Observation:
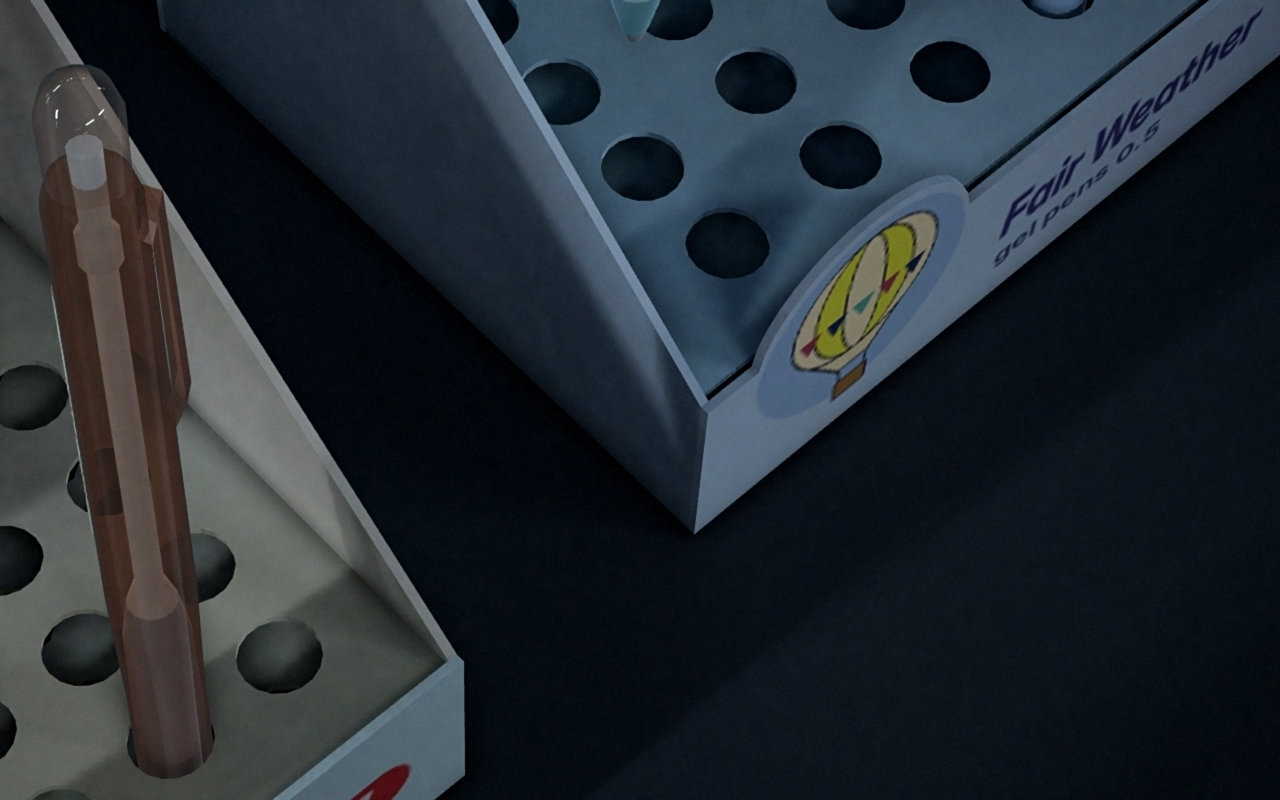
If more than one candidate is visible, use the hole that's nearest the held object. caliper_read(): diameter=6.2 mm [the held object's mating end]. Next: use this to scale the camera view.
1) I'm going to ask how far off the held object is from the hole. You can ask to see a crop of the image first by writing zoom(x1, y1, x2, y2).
zoom(450, 0, 760, 310)
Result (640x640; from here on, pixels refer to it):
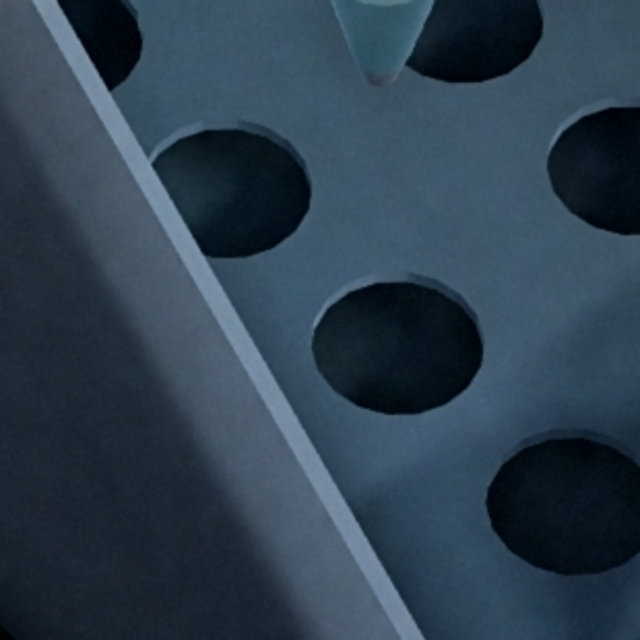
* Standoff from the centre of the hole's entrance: 25.4 mm
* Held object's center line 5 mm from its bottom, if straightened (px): (382, 27)
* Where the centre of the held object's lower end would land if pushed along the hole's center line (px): (370, 292)
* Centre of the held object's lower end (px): (380, 73)
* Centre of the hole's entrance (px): (397, 343)
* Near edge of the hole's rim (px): (394, 417)
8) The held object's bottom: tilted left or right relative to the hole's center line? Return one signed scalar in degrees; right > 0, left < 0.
1
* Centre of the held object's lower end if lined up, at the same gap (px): (408, 125)
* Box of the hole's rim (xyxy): [310, 272, 484, 416]
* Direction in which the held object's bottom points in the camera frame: [-0.01, 0.50, 0.87]
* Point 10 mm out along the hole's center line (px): (401, 260)
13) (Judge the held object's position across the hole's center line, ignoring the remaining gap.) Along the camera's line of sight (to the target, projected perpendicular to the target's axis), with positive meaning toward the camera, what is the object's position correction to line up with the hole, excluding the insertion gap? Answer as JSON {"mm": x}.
{"mm": 4.0}
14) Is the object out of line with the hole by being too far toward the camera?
No
